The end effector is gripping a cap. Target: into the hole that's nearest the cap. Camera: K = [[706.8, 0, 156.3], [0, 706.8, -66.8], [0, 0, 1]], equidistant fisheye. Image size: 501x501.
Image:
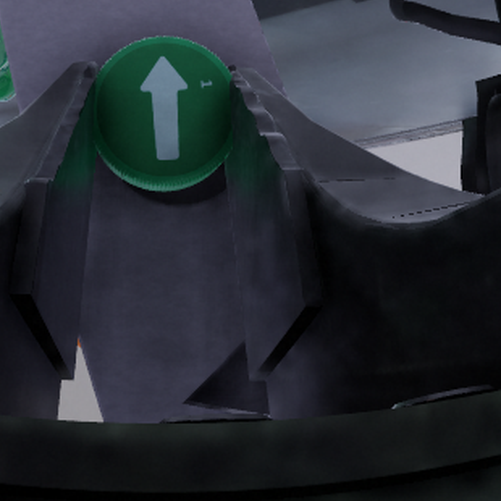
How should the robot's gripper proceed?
Swing the cap's tail end 6 degrees up in the image, pivoting on its leading end. Move the cap 4 mm right. Then push it straight in.

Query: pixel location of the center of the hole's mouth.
(178, 132)

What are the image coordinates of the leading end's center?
(163, 119)

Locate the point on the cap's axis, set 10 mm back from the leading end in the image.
(164, 111)

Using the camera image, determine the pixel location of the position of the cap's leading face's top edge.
(163, 49)

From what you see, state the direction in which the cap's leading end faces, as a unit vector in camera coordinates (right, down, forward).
[-0.02, 0.41, 0.91]

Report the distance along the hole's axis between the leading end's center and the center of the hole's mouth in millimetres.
Unclear from nearly end-on: about 7 to 25 mm. A side view would help.

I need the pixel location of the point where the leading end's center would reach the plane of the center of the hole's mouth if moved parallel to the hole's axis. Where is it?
(161, 137)

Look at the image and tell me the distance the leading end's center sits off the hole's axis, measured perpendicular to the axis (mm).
4 mm
